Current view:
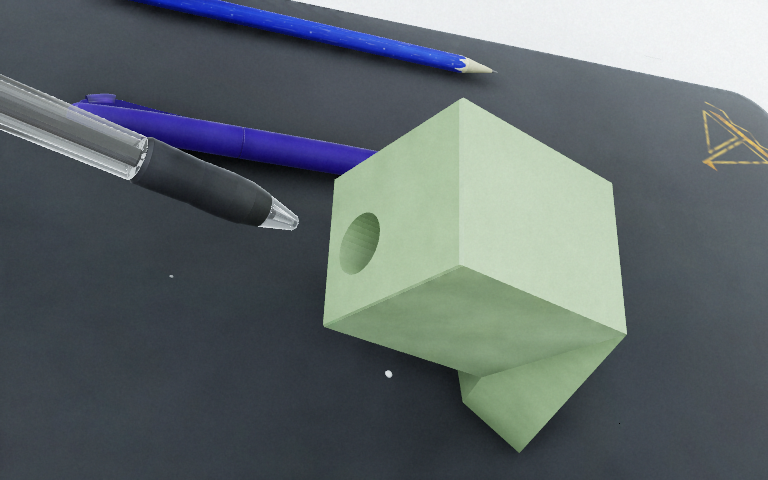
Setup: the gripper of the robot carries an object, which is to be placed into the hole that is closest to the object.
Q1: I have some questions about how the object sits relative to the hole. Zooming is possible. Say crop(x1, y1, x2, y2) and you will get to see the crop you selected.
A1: crop(120, 90, 400, 370)
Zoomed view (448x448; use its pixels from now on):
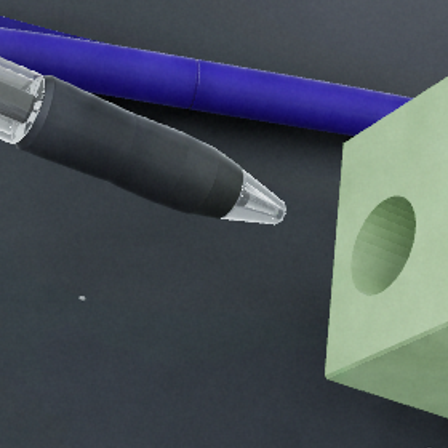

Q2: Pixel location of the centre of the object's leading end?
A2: (279, 213)

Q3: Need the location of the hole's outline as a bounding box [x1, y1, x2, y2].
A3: [350, 195, 416, 295]

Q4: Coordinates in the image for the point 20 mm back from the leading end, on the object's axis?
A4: (161, 164)

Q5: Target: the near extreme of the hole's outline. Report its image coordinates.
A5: (409, 255)

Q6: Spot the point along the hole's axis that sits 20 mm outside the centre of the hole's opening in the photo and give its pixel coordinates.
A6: (269, 200)

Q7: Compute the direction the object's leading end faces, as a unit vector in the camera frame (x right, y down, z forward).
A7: [0.77, 0.33, 0.55]

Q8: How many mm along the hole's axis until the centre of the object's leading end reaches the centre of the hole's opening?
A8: 14 mm

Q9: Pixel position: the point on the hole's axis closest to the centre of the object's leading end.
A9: (307, 215)

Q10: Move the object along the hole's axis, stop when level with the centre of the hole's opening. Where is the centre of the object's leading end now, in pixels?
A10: (353, 242)

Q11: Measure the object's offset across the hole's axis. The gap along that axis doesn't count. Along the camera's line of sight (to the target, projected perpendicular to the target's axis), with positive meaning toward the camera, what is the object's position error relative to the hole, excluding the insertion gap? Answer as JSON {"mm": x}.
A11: {"mm": -8}

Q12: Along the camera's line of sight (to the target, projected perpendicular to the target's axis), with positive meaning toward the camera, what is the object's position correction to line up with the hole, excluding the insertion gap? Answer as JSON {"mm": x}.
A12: {"mm": 8}

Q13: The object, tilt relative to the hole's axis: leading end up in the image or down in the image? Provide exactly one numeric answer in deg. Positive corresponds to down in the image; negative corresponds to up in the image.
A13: +1

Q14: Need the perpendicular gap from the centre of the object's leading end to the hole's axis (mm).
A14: 8 mm
